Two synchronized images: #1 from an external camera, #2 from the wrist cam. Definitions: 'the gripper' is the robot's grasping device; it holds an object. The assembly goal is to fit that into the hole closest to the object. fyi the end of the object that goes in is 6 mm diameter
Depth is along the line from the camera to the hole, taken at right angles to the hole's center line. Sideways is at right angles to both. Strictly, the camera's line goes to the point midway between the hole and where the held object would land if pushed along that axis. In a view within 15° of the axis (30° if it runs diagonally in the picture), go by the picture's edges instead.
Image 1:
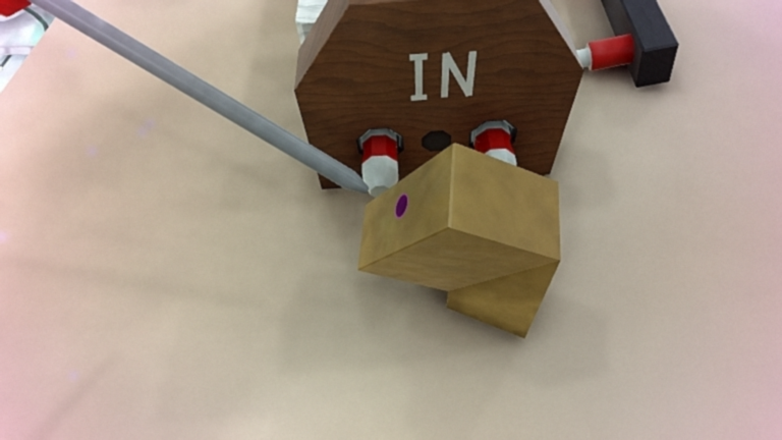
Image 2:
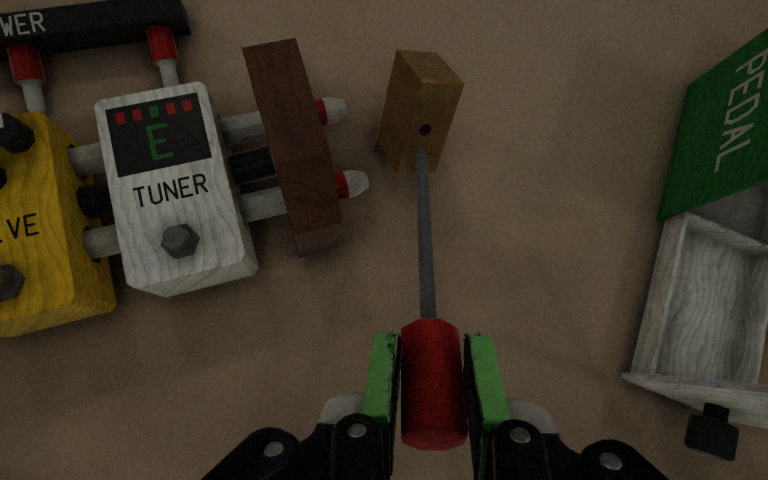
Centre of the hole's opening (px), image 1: [401, 205]
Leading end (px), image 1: [367, 190]
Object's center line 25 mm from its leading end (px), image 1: [294, 146]
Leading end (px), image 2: [420, 149]
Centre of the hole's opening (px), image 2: [425, 130]
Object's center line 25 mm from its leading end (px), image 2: [422, 181]
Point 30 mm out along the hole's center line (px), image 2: [448, 163]
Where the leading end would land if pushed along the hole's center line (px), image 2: [414, 139]
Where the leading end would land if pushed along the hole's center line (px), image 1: [393, 198]
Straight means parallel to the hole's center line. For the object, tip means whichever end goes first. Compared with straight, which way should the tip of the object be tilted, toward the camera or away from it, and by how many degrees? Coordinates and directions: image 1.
Away from the camera, 14°
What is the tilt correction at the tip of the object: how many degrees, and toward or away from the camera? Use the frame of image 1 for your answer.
14° away from the camera
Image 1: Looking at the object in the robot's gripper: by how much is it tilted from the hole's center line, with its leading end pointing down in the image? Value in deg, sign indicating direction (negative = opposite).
14
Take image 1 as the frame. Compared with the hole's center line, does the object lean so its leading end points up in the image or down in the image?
Down
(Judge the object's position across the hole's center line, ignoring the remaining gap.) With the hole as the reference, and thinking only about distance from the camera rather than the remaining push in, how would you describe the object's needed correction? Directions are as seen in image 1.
Closer to the camera
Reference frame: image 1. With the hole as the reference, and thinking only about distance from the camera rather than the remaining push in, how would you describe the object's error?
Further from the camera than the target
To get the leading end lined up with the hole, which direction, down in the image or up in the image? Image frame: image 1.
Down
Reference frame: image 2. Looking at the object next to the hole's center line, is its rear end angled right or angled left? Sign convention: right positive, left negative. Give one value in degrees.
-18
